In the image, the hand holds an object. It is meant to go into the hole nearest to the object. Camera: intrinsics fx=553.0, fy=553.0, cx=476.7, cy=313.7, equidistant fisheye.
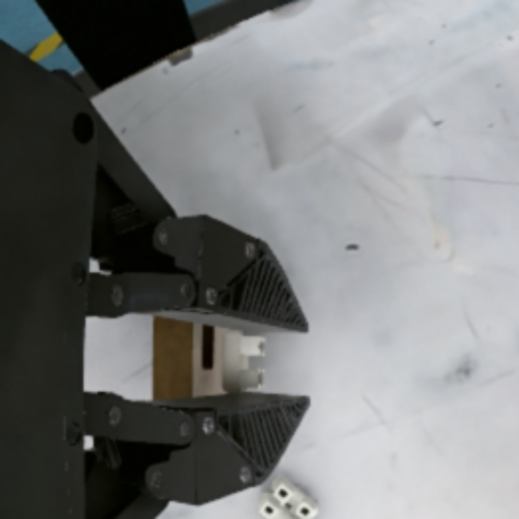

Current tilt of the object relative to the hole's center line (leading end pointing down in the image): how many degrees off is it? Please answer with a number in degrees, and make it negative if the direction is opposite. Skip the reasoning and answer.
-1
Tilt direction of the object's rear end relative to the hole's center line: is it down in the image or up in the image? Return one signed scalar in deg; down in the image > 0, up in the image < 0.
+1
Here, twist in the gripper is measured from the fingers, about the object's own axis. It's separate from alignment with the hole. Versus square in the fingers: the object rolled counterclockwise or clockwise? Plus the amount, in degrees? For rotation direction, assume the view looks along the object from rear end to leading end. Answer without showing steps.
0 degrees
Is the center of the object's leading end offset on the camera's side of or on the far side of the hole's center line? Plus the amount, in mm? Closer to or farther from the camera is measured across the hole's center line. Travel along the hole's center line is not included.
Unclear from this view: probably between 8.0 mm to the camera's side and 6.0 mm to the far side. A closer look or another angle would help.
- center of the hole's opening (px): [208, 335]
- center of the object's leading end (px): [225, 361]
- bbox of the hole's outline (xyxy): [201, 297, 215, 370]
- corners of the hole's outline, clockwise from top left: [203, 297], [215, 303], [213, 369], [201, 370]
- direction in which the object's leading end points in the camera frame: [-0.97, -0.03, -0.25]
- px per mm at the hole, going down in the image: 2.7
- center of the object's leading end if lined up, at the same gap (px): [224, 335]
